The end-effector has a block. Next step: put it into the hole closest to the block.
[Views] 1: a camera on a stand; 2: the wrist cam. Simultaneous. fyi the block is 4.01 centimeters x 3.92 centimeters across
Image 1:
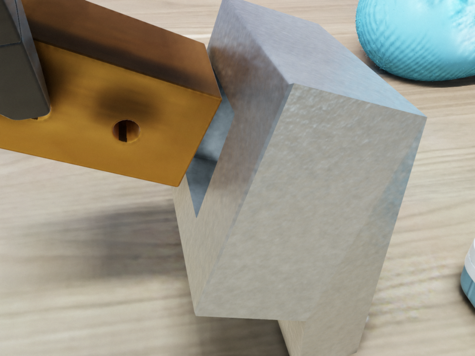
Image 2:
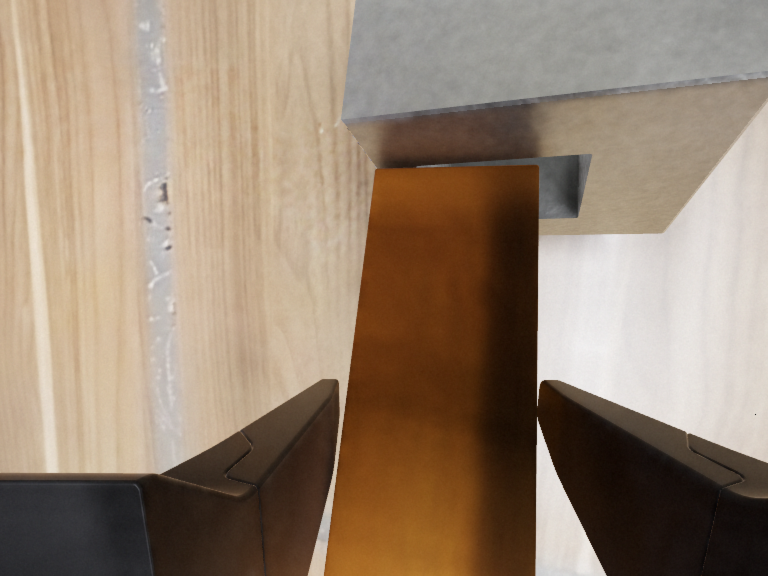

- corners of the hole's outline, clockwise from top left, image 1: (210, 62), (234, 114), (196, 218), (181, 154)
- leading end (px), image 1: (192, 114)
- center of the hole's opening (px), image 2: (504, 194)
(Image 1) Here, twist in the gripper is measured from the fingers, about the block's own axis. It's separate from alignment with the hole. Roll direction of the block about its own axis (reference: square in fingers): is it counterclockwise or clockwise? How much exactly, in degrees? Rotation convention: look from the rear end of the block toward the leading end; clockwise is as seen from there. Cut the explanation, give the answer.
counterclockwise, 12°
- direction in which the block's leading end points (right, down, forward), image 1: [0.88, 0.21, 0.42]
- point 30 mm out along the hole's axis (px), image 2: (500, 298)
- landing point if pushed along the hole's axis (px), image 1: (199, 115)
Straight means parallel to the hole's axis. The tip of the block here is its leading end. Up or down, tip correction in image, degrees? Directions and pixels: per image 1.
Up 4°
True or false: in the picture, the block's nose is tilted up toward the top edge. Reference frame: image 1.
False
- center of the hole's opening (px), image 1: (203, 137)
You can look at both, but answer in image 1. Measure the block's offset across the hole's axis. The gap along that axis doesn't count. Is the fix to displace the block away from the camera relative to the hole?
No
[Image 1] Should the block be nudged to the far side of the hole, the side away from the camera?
No
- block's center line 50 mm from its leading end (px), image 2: (446, 379)
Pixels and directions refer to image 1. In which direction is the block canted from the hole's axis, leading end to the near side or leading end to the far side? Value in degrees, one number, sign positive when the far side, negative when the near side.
3
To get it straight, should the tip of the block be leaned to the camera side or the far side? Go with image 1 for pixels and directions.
Lean it 3° to the camera side.
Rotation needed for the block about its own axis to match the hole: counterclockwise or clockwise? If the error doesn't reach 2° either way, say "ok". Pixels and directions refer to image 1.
counterclockwise
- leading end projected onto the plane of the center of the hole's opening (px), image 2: (458, 193)
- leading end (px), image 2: (458, 202)
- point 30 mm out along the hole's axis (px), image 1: (117, 120)
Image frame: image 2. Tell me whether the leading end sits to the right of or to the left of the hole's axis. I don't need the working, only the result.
left
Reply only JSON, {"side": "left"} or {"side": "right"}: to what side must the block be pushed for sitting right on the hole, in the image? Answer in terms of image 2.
{"side": "right"}
